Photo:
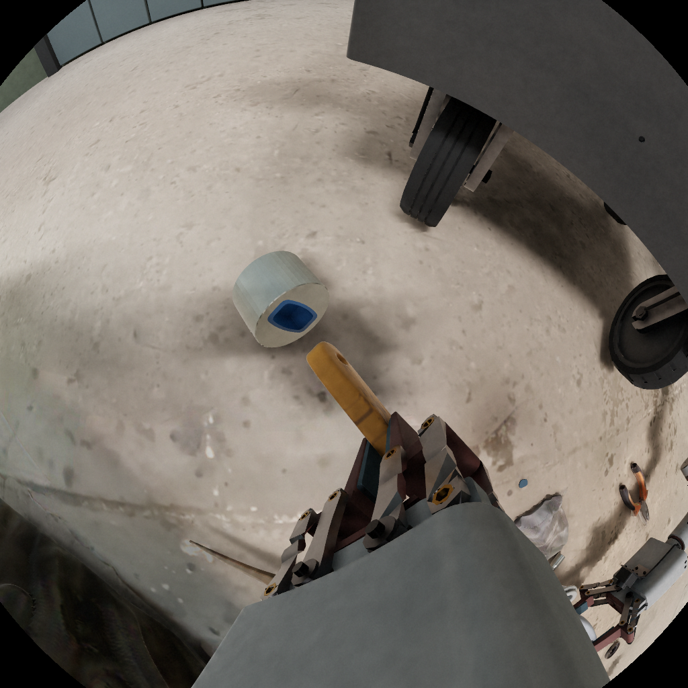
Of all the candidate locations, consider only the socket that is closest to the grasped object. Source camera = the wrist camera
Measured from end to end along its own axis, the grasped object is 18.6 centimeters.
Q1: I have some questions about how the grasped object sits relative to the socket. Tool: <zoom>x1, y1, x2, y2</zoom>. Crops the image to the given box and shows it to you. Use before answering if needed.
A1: <zoom>200, 260, 400, 460</zoom>
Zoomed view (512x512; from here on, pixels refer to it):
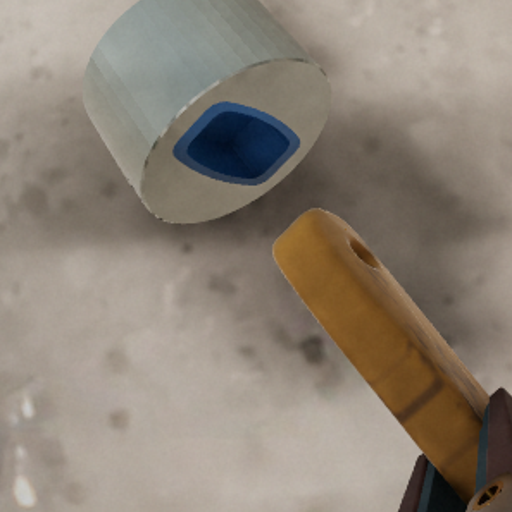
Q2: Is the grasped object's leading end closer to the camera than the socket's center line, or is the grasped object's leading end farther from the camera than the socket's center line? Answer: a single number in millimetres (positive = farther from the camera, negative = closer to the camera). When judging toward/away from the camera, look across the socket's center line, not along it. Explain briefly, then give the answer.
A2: Leading end at [304, 228], socket at [241, 147]
Gap along the axis ≈ 32.1 mm
Pushed straight in, it lands at [240, 147]
Its miss has a component of 0.5 px closer to the camera
Scale that way ≈ 1.84 px/mm
Offset = 0.5 / 1.84 = 0.3 mm
Answer: -0.3
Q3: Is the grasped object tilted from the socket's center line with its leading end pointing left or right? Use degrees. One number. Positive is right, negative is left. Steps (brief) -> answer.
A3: Leading end at [304, 228]
50 mm back along its center line: [418, 374]
If it were straight, that would be at [420, 375]
The difference has a component of 1.0 px left
At about 4.12 px/mm, that's 1.0 / 4.12 = 0.2 mm
Its rear end leans asin(0.2 / 50) = 0° that way
Answer: 0
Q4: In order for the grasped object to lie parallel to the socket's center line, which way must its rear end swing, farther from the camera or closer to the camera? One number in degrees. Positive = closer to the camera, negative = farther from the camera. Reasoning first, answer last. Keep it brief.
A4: If it were straight, the grasped object would be seen about 66° from end-on
It's seen about 63° from end-on
Its rear end leans 66 - 63 = 3° closer to the camera, so its leading end points farther from the camera
Answer: -3
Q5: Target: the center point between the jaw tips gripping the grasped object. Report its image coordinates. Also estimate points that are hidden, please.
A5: [487, 457]
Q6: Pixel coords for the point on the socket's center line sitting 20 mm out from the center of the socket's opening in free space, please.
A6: [279, 196]
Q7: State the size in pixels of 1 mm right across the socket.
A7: 3.5
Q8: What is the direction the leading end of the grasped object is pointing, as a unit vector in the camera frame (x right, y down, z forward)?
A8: [-0.58, -0.70, 0.42]
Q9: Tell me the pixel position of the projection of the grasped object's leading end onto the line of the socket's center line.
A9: [304, 228]
